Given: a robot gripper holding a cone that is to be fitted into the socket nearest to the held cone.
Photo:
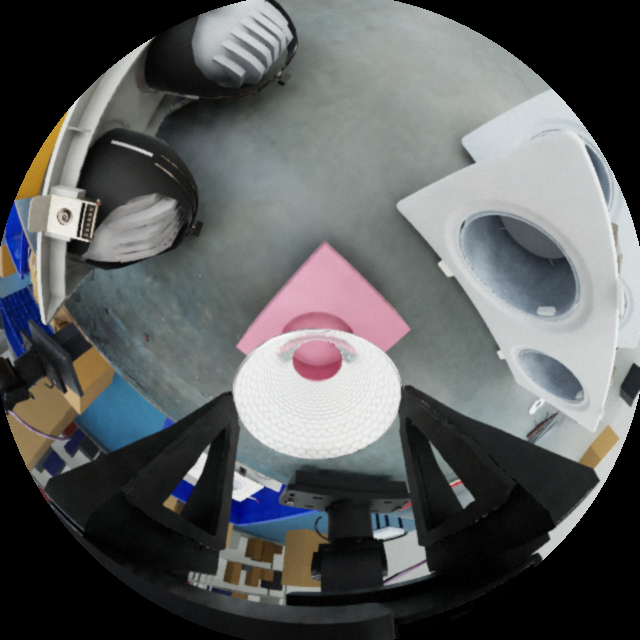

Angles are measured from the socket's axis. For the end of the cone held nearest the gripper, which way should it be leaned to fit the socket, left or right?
left
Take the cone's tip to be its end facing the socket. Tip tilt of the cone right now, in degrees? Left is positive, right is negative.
+2°
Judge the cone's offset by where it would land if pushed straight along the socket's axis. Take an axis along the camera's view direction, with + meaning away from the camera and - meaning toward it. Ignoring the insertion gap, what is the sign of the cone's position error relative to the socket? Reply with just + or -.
-
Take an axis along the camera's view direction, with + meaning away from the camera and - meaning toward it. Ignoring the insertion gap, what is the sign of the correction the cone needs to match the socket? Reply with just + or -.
+
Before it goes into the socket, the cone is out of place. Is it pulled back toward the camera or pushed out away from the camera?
Pulled back
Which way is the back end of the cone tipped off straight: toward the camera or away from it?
The back end is tipped toward the camera.
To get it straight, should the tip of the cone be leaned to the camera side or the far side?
Lean it 4° to the camera side.
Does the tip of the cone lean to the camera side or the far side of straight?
It leans to the far side, by 4°.
